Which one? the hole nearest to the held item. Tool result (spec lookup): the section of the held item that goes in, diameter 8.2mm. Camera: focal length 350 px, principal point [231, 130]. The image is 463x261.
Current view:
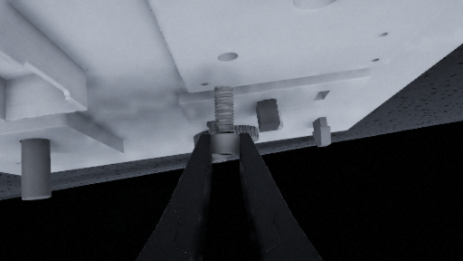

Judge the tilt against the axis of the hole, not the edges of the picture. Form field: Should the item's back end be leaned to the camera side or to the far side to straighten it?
The back end should be leaned 5° to the camera side.
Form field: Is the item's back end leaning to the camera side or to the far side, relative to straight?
The back end leans 5° to the far side.
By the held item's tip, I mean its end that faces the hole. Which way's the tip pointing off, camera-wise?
Toward the camera.
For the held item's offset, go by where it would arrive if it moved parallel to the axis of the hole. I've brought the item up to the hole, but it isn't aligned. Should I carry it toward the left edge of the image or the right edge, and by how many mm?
The right edge, 4 mm
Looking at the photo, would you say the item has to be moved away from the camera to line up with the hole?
Yes
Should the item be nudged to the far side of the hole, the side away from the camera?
Yes
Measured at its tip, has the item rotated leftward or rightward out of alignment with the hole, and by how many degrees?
Rightward, 7°
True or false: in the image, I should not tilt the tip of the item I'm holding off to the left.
False
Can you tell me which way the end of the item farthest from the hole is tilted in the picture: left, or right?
Left
